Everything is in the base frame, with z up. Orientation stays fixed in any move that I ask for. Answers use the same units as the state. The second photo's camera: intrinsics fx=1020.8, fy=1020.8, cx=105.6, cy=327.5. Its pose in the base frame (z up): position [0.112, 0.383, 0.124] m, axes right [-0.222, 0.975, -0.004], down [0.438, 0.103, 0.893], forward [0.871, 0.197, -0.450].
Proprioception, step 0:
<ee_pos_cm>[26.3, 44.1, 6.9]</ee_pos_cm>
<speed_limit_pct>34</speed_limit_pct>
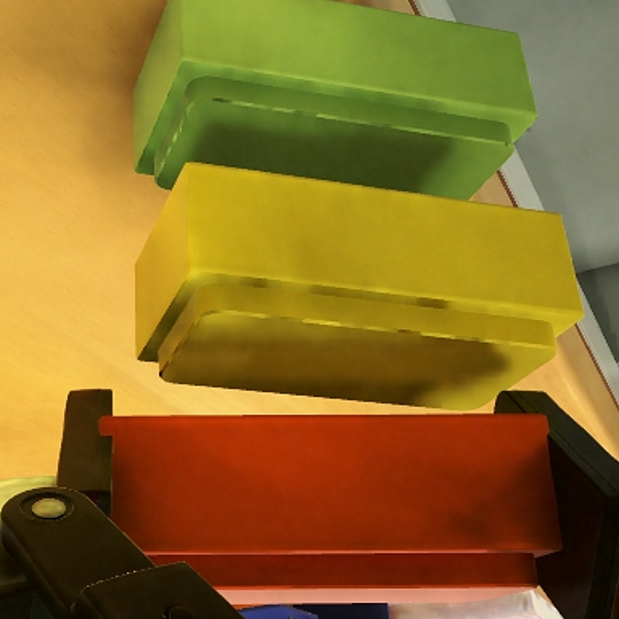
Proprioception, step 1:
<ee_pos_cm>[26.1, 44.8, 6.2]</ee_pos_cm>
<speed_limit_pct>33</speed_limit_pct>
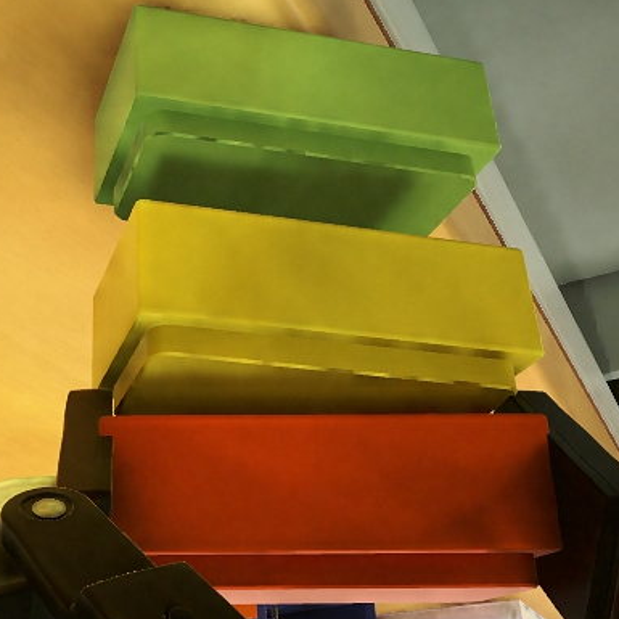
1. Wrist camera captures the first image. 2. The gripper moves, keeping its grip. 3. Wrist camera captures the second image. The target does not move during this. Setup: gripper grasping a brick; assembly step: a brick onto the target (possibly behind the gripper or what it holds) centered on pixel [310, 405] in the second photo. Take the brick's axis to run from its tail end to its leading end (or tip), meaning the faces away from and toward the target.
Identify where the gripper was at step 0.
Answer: [26.3, 44.1, 6.9]
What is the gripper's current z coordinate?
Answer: 6.2 cm
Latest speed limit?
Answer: 33%
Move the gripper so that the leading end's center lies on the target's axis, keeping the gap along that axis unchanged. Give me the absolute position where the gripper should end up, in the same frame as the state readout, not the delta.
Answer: [25.9, 44.9, 6.2]
